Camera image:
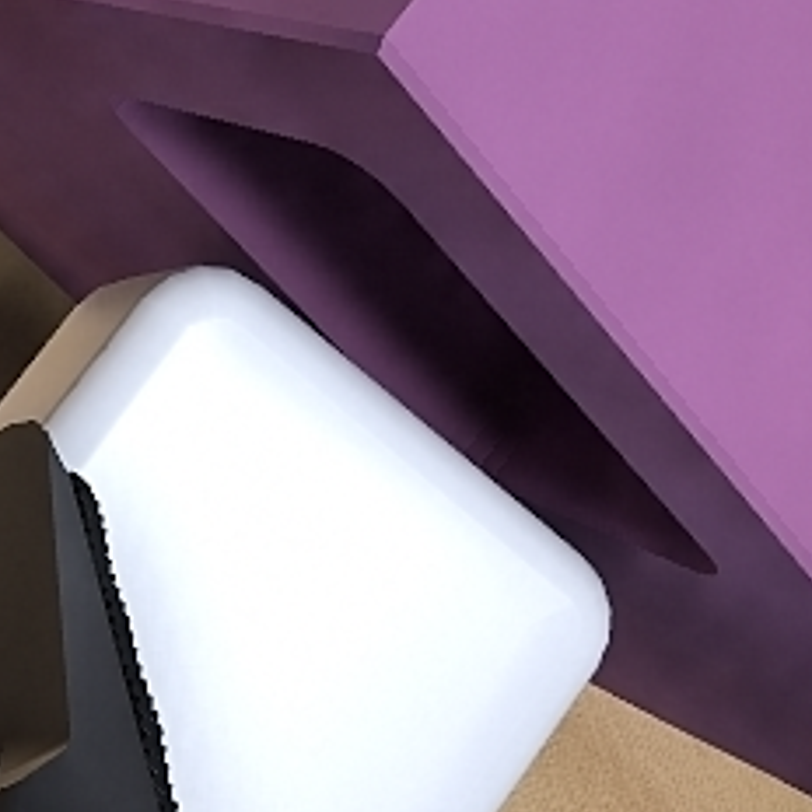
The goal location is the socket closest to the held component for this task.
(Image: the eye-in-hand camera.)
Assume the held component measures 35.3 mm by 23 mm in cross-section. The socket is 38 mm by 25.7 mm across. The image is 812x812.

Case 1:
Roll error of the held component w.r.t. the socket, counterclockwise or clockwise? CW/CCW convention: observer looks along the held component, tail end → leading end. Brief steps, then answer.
Across its leading end, its midline runs from (180, 253) to (559, 570)
Matched to the socket, that would run from (221, 260) to (508, 552)
So it's rolled about 22° counterclockwise
=> counterclockwise
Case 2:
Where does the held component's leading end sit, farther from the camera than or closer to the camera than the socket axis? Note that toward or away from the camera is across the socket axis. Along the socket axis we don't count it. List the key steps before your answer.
Leading end at (374, 416), socket at (415, 339)
Gap along the axis ≈ 1.9 mm
Pushed straight in, it lands at (392, 392)
Its miss has a component of 55.5 px farther from the camera
Scale that way ≈ 3.89 px/mm
Offset = 55.5 / 3.89 = 14.3 mm
=> farther
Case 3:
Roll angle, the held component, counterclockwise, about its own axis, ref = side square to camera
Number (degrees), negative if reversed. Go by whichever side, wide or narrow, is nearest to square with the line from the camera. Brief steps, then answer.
Across its leading end, its midline runs from (180, 253) to (559, 570)
Square to the camera, that would run from (169, 264) to (582, 569)
So it's rolled about 16° clockwise
=> -16
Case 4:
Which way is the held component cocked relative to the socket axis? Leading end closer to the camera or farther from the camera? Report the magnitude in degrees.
0°
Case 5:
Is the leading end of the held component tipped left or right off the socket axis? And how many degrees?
0°
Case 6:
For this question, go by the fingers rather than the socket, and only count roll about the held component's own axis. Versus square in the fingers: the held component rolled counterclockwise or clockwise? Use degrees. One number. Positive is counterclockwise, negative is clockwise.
+25
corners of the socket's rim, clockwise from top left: (88, 86), (360, 155), (739, 590), (454, 469)
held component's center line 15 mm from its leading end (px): (230, 611)
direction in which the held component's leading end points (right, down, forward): [0.59, -0.78, 0.21]
